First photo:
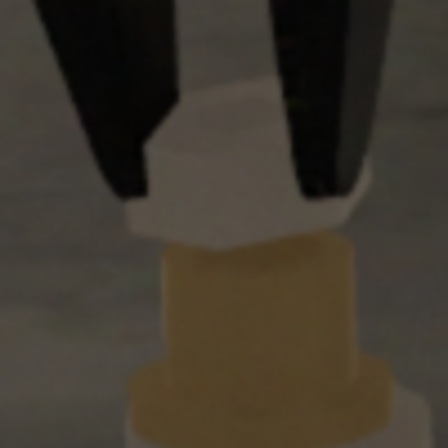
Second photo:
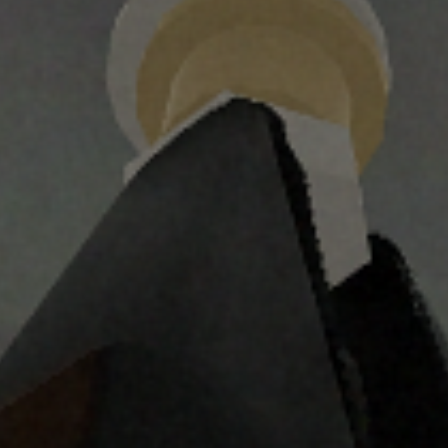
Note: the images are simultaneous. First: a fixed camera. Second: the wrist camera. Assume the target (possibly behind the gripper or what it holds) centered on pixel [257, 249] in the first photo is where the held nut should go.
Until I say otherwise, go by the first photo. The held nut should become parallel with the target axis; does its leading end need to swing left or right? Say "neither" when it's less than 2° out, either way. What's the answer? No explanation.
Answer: left
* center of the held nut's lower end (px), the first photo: [250, 207]
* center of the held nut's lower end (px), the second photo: [249, 201]
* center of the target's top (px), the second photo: [251, 172]
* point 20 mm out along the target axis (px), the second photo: [215, 422]
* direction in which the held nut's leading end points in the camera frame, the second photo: [-0.08, -0.57, 0.82]
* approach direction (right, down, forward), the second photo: [0.02, -0.57, 0.82]
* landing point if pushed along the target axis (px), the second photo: [252, 179]
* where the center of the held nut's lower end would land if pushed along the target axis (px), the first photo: [251, 248]
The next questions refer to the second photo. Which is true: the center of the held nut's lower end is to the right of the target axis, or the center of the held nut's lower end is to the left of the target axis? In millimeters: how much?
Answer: right, 0.1 mm
